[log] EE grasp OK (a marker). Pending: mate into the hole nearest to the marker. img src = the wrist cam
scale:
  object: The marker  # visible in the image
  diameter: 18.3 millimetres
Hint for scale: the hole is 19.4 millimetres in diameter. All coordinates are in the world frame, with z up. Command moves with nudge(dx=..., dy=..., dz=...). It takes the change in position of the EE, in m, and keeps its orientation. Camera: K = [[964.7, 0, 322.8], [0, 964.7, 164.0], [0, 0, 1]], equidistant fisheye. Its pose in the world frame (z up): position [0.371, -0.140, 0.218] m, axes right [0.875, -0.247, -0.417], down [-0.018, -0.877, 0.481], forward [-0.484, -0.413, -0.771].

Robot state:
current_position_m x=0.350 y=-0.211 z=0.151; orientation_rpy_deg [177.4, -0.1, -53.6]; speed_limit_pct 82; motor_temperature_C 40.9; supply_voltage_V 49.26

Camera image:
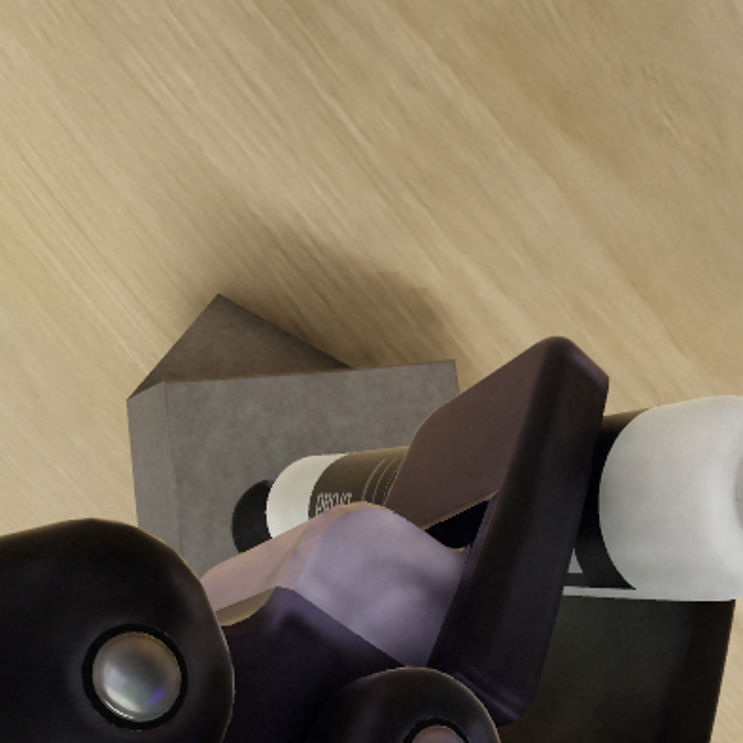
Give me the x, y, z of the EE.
x=0.350 y=-0.211 z=0.151

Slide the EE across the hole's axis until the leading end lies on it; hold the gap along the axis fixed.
nudge(dx=0.005, dy=-0.005, dz=-0.001)
